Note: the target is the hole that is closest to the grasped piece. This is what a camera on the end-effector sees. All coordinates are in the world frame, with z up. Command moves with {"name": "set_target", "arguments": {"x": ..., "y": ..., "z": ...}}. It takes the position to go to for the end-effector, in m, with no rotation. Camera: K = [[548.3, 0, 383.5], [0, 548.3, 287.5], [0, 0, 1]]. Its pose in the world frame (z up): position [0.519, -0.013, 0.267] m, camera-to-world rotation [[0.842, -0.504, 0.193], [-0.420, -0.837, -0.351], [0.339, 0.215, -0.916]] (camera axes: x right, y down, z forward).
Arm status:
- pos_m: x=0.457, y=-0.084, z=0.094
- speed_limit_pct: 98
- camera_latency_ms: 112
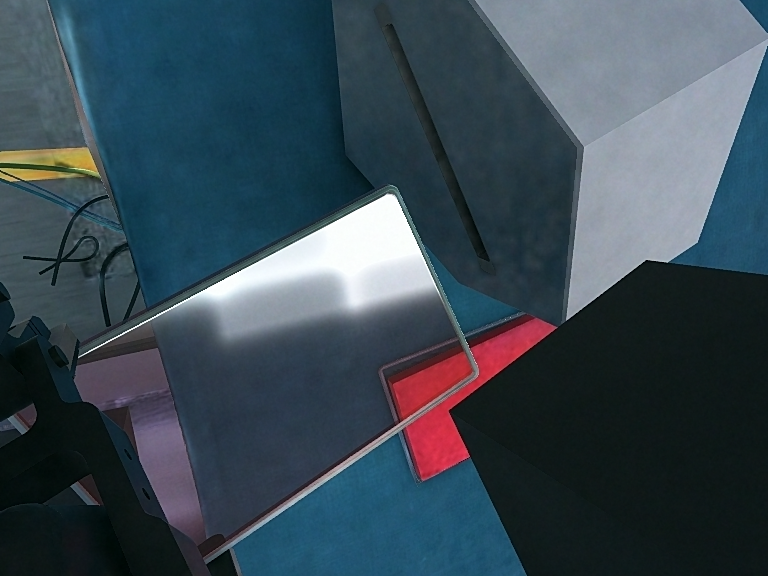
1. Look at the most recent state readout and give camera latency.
112 ms

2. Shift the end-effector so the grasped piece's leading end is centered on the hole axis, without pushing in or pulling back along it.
{"name": "set_target", "arguments": {"x": 0.457, "y": -0.045, "z": 0.096}}
